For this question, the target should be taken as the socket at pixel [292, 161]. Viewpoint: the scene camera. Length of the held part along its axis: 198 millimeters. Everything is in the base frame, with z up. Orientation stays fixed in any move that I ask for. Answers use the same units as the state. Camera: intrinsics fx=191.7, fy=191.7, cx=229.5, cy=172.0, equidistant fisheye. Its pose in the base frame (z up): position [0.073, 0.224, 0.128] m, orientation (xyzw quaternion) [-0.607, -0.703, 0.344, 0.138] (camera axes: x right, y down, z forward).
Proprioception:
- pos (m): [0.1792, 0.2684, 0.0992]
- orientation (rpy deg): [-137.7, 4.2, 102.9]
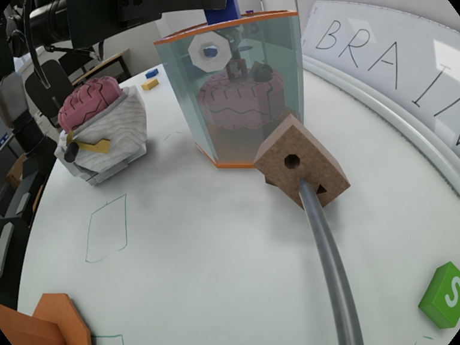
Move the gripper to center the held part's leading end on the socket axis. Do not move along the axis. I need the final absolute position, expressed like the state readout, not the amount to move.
[0.1760, 0.2638, 0.1072]
